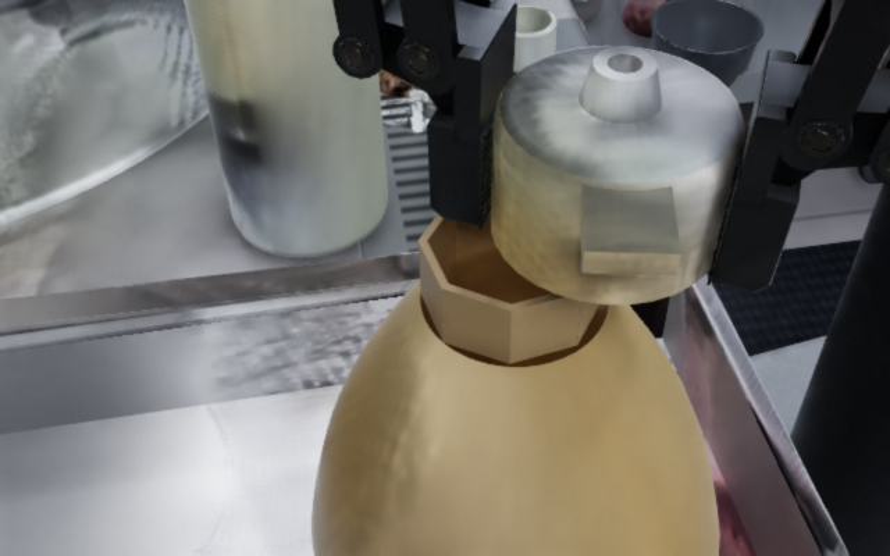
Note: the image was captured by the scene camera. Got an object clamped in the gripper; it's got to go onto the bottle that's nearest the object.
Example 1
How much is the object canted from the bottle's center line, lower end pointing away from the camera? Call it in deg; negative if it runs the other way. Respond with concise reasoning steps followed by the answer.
Lower end at (604, 228)
30 mm back along its center line: (624, 66)
If it were straight, that would be at (622, 68)
The difference has a component of 1.9 px further from the camera
At about 3.85 px/mm, that's 1.9 / 3.85 = 0.5 mm
Its tail end leans asin(0.5 / 30) = 1° that way, so its lower end points nearer to the camera
Final answer: -1

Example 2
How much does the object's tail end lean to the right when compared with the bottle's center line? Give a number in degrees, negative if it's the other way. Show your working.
Lower end at (604, 228)
30 mm back along its center line: (624, 66)
If it were straight, that would be at (622, 68)
The difference has a component of 1.2 px to the right
At about 7.19 px/mm, that's 1.2 / 7.19 = 0.2 mm
Its tail end leans asin(0.2 / 30) = 0° that way
Final answer: 0

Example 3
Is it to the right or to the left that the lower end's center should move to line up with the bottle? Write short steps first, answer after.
Lower end at (604, 228), bottle at (512, 242)
Gap along the axis ≈ 4.1 mm
Pushed straight on, it lands at (602, 247)
Its miss has a component of 89.4 px to the right
Scale that way ≈ 6.07 px/mm
Offset = 89.4 / 6.07 = 14.7 mm
Final answer: left

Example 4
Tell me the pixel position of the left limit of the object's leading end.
(490, 220)

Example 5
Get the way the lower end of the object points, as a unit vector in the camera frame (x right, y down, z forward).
[0.02, 0.73, 0.69]

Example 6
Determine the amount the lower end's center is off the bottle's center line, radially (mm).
14.7 mm
